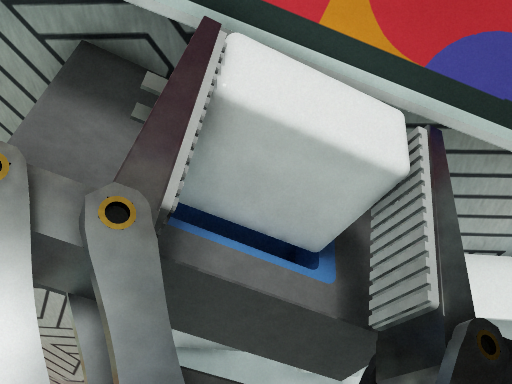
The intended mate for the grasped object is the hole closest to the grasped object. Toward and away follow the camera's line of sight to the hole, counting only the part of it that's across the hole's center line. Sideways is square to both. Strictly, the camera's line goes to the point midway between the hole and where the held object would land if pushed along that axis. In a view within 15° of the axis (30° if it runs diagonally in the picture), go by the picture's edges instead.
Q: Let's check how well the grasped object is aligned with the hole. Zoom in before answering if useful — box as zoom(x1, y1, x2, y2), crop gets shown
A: zoom(80, 30, 380, 330)
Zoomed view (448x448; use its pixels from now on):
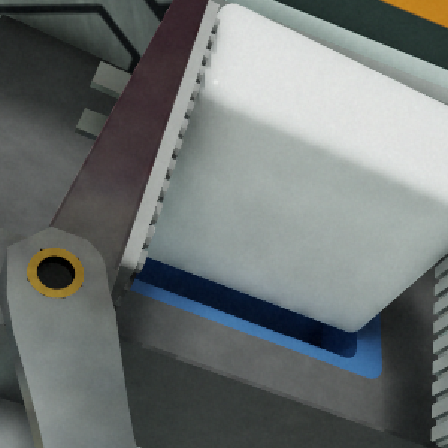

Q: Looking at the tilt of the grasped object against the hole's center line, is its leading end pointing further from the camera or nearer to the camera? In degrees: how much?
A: further, 6°

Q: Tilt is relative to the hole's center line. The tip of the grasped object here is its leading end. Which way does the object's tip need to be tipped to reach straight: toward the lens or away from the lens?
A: Toward the lens, by 6°.

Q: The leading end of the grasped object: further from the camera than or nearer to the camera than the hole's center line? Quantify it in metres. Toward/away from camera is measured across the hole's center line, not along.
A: further, 0.0028 m

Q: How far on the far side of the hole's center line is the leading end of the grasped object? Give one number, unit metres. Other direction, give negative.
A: +0.0028

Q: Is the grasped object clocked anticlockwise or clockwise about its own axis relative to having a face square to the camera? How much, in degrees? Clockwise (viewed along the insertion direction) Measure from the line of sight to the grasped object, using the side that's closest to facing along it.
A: anticlockwise, 21°
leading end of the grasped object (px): (249, 252)
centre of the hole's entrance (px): (242, 267)
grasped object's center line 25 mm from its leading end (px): (298, 187)
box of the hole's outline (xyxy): [100, 175, 356, 362]
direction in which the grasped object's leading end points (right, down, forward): [-0.42, 0.54, 0.73]
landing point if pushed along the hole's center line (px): (244, 258)
